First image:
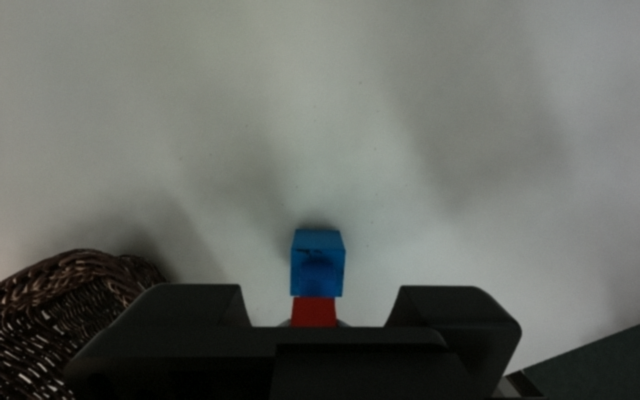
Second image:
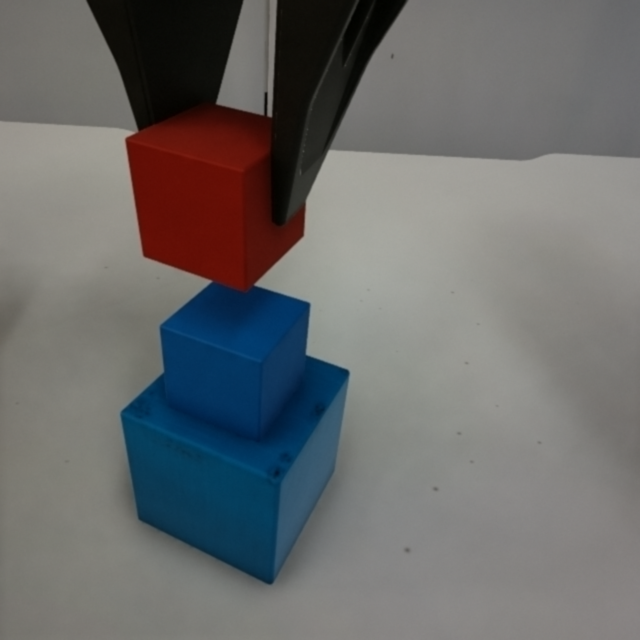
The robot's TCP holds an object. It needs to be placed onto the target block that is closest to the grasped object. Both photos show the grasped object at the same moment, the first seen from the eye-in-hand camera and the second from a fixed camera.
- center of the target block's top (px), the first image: (317, 296)
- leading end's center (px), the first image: (312, 313)
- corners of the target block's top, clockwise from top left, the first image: (299, 280), (336, 280), (334, 312), (298, 312)
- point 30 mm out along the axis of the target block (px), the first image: (317, 326)
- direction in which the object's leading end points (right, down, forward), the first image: [-0.03, -0.29, 0.96]
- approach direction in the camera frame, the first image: [-0.02, -0.23, 0.97]
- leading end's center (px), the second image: (227, 246)
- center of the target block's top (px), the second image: (238, 312)
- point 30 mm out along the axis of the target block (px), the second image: (238, 206)
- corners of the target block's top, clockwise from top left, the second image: (157, 324), (219, 273), (312, 301), (261, 361)
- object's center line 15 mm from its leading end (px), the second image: (224, 190)
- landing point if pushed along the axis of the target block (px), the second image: (228, 308)
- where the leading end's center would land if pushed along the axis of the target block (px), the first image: (313, 296)
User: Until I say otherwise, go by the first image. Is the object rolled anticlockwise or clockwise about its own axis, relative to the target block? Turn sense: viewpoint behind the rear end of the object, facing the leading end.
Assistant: clockwise
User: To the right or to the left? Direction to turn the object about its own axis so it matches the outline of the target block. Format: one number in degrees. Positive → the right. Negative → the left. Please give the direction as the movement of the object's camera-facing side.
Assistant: -1.9
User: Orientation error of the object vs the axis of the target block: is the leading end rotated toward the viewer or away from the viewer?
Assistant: toward
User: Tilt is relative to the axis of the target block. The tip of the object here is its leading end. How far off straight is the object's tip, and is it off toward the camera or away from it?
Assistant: 3.8°, toward the camera
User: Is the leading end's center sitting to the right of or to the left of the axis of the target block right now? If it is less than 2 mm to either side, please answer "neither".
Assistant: left
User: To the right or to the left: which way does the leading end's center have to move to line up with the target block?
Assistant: right
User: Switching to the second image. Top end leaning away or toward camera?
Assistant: toward
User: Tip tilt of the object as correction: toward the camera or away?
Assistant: As correction, the tip should be tilted 3.6° toward the camera.
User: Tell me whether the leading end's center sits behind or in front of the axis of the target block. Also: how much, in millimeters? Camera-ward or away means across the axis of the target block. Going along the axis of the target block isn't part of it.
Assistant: behind, 1.9 mm
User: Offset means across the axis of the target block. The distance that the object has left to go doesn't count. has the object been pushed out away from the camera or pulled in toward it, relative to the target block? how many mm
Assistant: pushed out away from the camera, 1.9 mm
